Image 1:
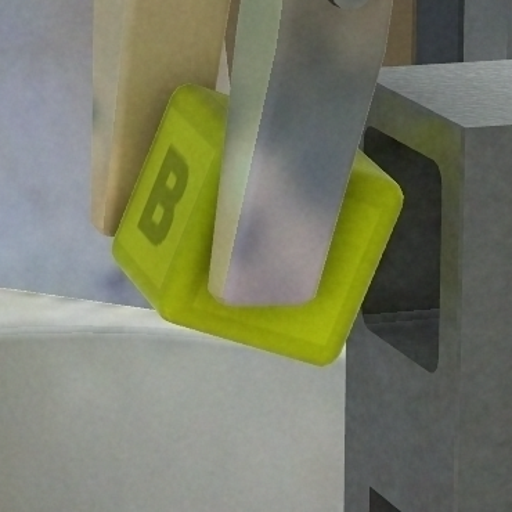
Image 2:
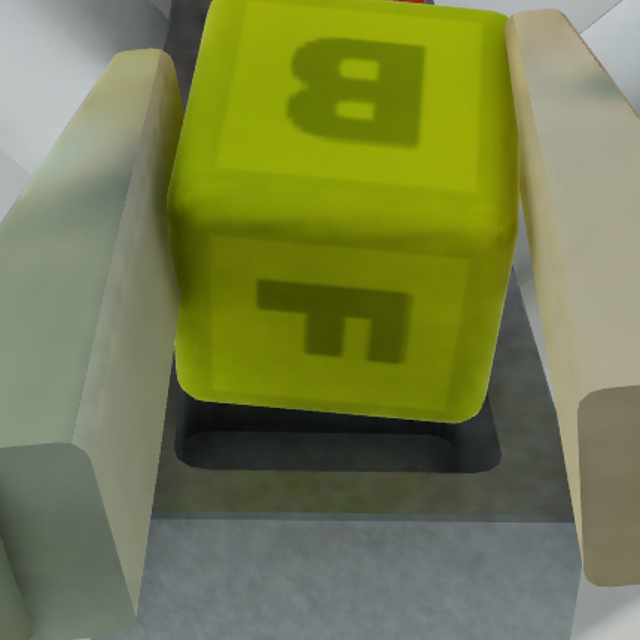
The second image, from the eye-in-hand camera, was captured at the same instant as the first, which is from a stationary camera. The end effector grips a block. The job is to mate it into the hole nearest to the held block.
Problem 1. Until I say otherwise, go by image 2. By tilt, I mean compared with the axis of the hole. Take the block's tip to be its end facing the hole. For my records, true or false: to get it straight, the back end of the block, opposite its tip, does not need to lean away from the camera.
False

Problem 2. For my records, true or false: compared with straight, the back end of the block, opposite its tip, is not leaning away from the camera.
True

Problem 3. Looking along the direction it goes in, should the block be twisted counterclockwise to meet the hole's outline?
Yes.

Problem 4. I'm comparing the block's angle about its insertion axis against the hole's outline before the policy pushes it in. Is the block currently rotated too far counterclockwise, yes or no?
No.

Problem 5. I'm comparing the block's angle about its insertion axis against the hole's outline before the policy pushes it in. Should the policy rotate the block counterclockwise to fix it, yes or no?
Yes.

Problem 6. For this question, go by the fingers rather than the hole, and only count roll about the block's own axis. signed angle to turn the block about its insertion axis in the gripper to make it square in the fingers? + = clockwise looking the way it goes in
-6°

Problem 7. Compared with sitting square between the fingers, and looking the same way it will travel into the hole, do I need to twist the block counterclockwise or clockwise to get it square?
counterclockwise
